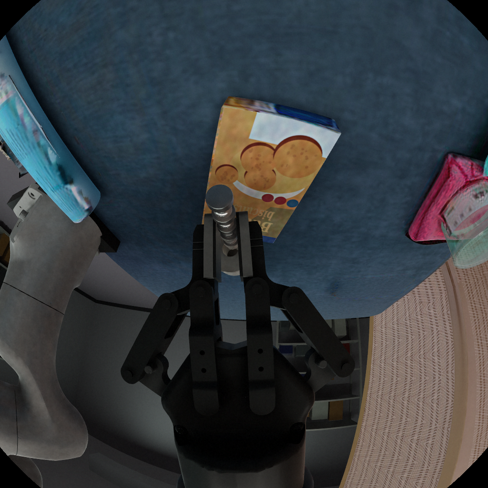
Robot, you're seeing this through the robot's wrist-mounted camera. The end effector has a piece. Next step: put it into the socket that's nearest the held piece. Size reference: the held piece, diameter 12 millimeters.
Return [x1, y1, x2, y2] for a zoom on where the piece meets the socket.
[170, 190, 270, 290]
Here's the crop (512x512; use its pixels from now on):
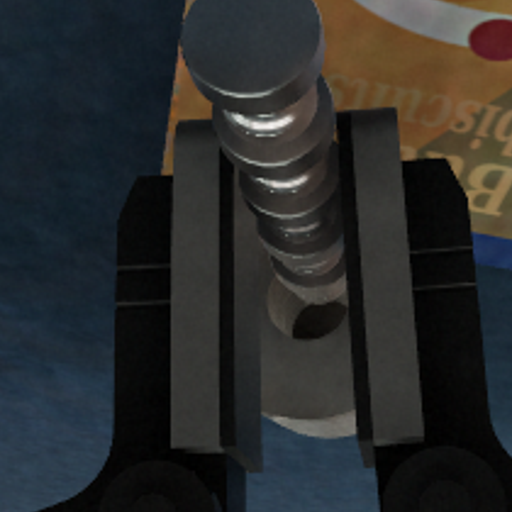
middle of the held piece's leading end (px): (320, 277)
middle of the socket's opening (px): (307, 299)
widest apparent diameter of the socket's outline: 82 px
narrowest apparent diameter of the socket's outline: 80 px
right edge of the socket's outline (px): (348, 299)
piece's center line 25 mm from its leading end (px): (306, 229)
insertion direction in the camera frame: [0.03, 0.20, 0.98]
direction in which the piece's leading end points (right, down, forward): [0.02, 0.25, 0.97]
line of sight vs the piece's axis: 15°
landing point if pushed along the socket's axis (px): (327, 293)

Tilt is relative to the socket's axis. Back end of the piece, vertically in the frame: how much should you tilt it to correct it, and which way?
3°, down

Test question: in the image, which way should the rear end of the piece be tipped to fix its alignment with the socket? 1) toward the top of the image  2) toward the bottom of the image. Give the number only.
2

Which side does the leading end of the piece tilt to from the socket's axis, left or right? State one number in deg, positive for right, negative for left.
-1

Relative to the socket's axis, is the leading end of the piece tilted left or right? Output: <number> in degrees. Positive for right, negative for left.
-1

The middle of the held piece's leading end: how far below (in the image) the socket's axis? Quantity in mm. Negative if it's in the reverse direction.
-0.9

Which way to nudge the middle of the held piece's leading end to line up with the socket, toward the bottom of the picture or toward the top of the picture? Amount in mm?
down, 0.9 mm
